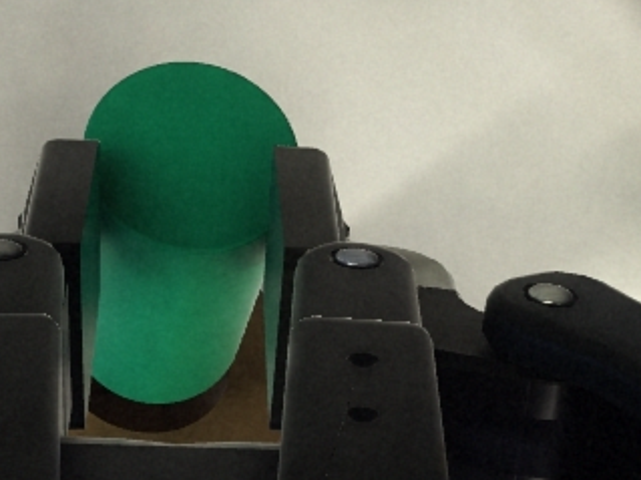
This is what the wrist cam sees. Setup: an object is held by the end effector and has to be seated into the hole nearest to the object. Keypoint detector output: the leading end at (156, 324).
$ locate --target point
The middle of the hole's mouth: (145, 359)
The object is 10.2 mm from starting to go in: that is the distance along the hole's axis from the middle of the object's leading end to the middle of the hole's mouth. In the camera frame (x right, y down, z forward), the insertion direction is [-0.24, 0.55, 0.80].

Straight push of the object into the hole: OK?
Not yet. Swing the object's rear end 13° further from the camera, pivoting on its leading end. Then push it straight in.
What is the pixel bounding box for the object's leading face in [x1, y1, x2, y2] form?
[70, 246, 240, 404]
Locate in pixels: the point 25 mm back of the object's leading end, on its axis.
(169, 261)
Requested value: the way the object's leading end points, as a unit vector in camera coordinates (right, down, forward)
[-0.18, 0.36, 0.91]
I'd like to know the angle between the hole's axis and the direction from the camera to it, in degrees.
34
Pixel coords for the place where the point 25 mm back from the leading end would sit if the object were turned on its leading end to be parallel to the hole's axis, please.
(180, 232)
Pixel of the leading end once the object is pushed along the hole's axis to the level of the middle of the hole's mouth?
(147, 357)
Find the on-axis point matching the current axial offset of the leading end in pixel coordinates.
(154, 325)
